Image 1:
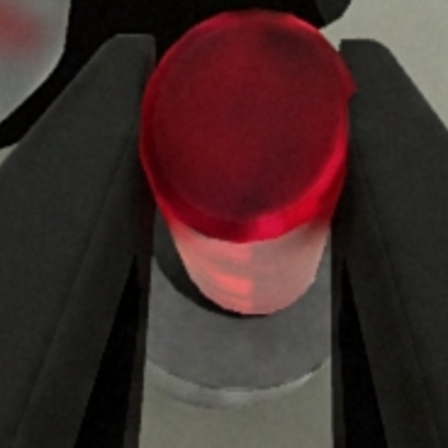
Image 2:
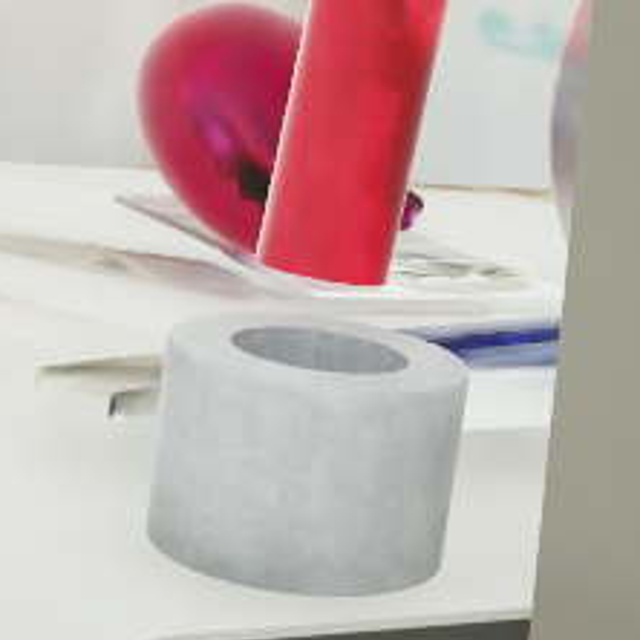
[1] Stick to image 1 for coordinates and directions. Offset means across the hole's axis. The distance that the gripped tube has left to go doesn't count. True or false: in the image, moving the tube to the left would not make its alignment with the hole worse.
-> True
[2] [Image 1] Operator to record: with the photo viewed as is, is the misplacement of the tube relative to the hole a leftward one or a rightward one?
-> Rightward
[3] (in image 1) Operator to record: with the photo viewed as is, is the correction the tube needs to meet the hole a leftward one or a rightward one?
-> Leftward
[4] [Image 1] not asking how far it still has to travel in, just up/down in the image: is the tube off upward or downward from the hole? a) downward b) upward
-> a
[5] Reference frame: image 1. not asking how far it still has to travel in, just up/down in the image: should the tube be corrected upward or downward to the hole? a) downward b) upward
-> b
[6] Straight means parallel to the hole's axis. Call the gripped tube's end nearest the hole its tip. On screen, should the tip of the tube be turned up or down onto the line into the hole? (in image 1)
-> down
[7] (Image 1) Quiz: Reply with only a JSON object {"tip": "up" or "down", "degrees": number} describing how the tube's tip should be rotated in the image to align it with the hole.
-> {"tip": "down", "degrees": 3}
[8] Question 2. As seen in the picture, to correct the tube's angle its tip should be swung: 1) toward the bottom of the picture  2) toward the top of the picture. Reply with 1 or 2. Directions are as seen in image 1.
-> 1
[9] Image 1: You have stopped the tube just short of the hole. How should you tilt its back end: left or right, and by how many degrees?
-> Right, 8°
